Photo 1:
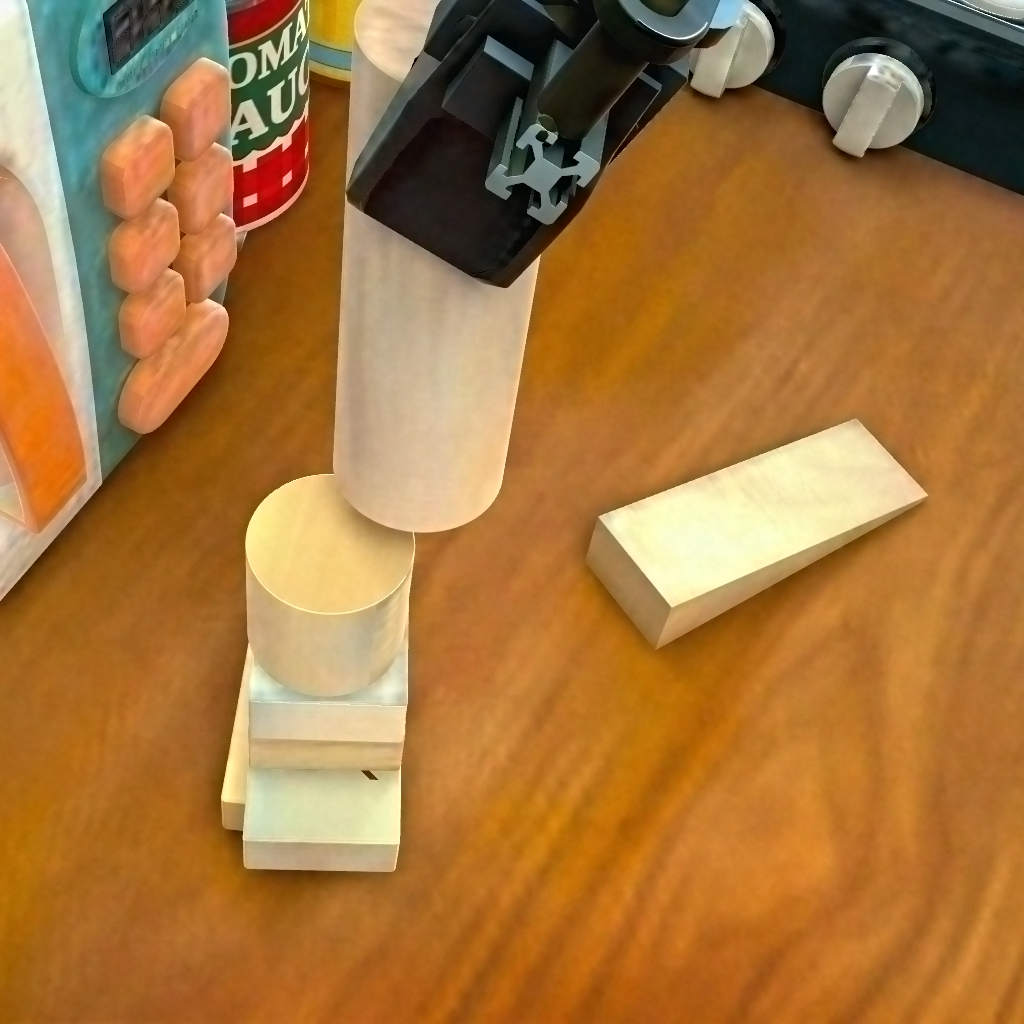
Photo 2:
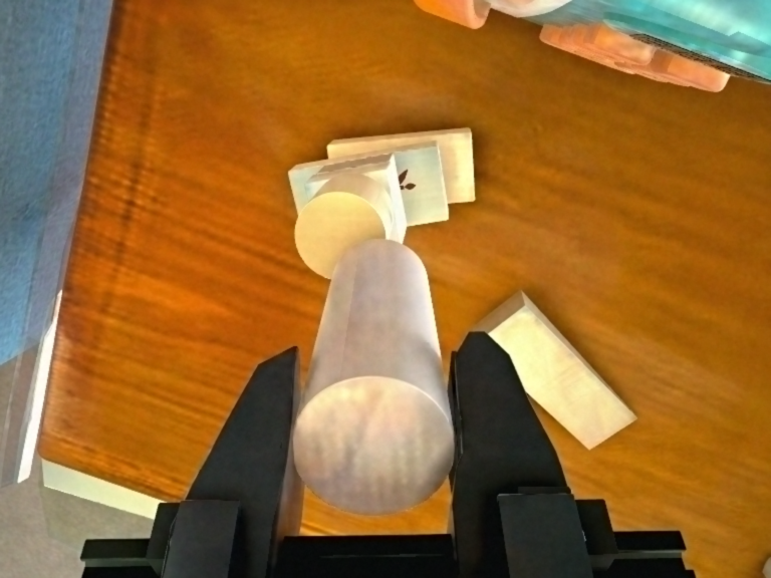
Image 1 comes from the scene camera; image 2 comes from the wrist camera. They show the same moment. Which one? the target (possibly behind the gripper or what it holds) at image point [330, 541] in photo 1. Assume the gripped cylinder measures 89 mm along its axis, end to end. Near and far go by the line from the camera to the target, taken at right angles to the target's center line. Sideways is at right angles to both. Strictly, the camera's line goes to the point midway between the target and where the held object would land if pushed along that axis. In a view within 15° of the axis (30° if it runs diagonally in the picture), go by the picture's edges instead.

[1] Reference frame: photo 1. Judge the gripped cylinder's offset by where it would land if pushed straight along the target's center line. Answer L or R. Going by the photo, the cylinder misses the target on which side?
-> R
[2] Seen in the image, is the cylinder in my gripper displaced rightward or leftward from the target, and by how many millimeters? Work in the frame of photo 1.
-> Rightward, 14 mm
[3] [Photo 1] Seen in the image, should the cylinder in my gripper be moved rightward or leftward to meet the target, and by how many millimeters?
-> Leftward, 14 mm
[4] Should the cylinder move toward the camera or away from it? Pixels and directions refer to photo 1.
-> toward
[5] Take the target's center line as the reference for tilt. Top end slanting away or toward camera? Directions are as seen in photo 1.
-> away
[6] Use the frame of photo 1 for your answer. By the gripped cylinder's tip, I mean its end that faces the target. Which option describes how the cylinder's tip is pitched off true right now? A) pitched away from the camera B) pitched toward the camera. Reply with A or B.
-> B
